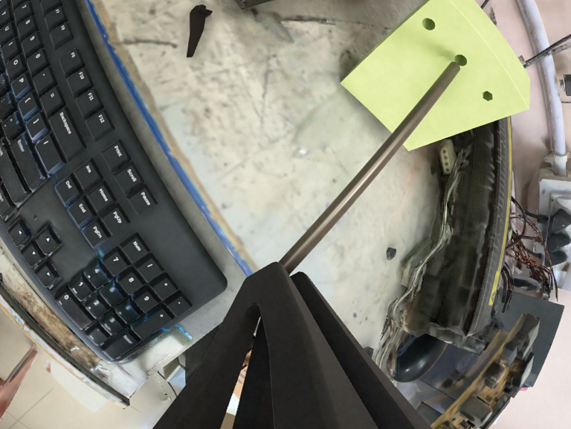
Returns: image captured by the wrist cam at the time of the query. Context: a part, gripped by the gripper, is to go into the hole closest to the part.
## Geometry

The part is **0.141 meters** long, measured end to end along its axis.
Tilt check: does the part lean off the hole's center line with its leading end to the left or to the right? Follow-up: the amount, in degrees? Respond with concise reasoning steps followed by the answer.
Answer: Leading end at [454, 66]
50 mm back along its center line: [399, 136]
If it were straight, that would be at [422, 137]
The difference has a component of 22.7 px to the left
At about 2.85 px/mm, that's 22.7 / 2.85 = 8.0 mm
Its tail end leans asin(8.0 / 50) = 9° that way, so its leading end points to the right
So: 9° right
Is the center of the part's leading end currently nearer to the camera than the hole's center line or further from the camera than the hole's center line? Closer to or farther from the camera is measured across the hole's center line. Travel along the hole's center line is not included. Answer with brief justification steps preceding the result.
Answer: Leading end at [454, 66], hole at [460, 60]
Gap along the axis ≈ 5.4 mm
Pushed straight in, it lands at [457, 61]
Its miss has a component of 2.8 px further from the camera
Scale that way ≈ 1.73 px/mm
Offset = 2.8 / 1.73 = 1.6 mm
So: further
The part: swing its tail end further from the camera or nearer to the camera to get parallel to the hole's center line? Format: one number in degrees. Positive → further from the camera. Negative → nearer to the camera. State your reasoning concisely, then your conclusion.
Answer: Leading end at [454, 66]
50 mm back along its center line: [399, 136]
If it were straight, that would be at [422, 137]
The difference has a component of 12.7 px further from the camera
At about 1.83 px/mm, that's 12.7 / 1.83 = 6.9 mm
Its tail end leans asin(6.9 / 50) = 8° that way, so its leading end points nearer to the camera
So: -8
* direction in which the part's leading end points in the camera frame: [0.67, -0.74, 0.03]
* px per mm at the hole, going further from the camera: 1.7
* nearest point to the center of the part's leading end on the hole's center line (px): [458, 65]
